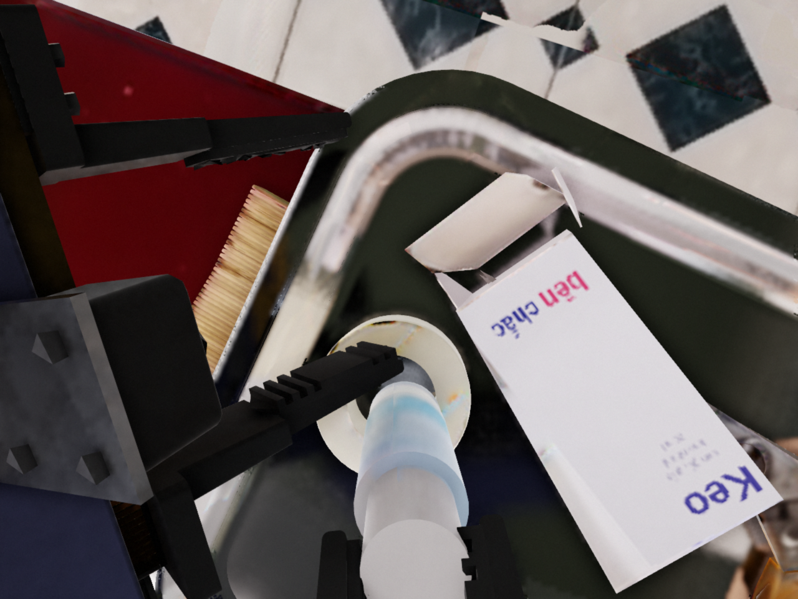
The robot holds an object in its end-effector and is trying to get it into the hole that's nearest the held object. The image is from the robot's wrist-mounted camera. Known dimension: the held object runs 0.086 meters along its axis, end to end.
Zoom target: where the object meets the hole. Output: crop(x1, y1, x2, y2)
crop(270, 280, 540, 550)
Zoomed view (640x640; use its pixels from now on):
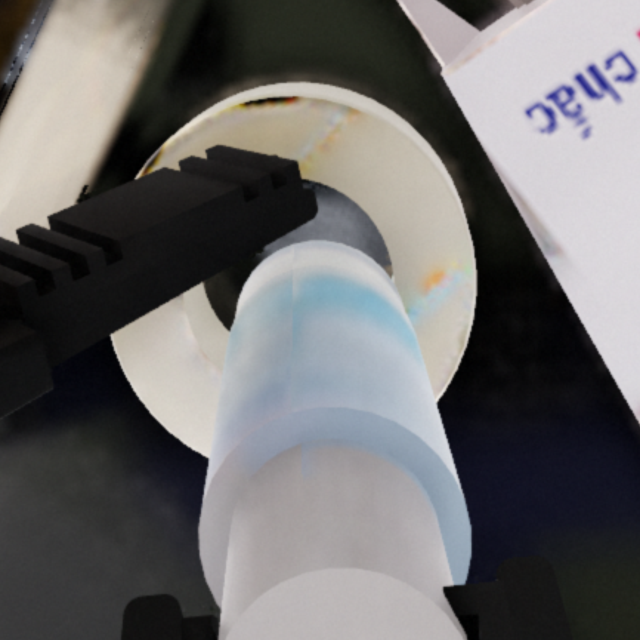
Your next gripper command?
Tilt the object's rear end 4° left, pivoting on its leading end. Shift the object 4.3 mm left and 4.0 mm up in the image. Then guide it straight in.
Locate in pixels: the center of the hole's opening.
(287,287)
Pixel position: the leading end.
(320,324)
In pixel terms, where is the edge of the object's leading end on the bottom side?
(320,409)
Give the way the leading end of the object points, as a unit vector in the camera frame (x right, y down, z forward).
[-0.01, -0.07, 1.00]
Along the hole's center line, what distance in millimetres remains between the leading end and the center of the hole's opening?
Hard to tell from nearly end-on: roughly 0 to 19 mm. A look from the side would settle it.
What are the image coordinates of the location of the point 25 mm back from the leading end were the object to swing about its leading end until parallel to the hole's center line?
(309,385)
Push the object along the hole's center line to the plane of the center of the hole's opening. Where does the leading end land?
(321,319)
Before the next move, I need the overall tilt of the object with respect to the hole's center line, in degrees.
4
